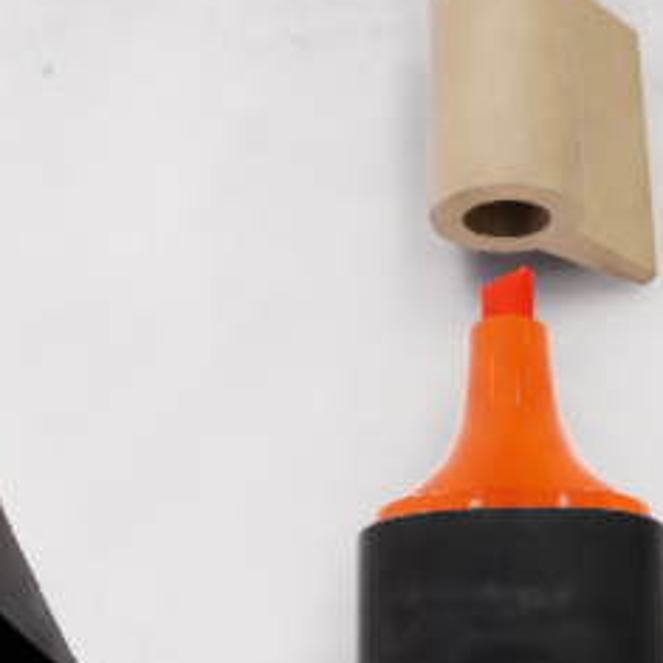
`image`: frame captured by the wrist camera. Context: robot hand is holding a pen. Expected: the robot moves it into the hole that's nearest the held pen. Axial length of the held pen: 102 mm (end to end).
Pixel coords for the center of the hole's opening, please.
[507, 219]

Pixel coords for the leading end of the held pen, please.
[508, 272]

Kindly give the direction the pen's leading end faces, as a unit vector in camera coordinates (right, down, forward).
[0.01, -0.91, 0.42]

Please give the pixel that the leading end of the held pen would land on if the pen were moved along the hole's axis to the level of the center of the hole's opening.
[506, 191]

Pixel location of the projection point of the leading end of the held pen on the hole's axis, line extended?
[509, 297]

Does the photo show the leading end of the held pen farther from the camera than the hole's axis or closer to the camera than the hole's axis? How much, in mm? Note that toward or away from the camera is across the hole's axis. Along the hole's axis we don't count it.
closer, 6.4 mm

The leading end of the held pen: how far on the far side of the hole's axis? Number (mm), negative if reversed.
-6.4

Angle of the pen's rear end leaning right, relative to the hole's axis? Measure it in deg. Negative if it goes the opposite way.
0

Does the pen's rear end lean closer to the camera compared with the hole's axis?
yes

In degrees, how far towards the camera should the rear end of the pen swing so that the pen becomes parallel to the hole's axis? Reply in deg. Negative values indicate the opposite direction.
-6

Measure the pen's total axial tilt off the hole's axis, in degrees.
6°
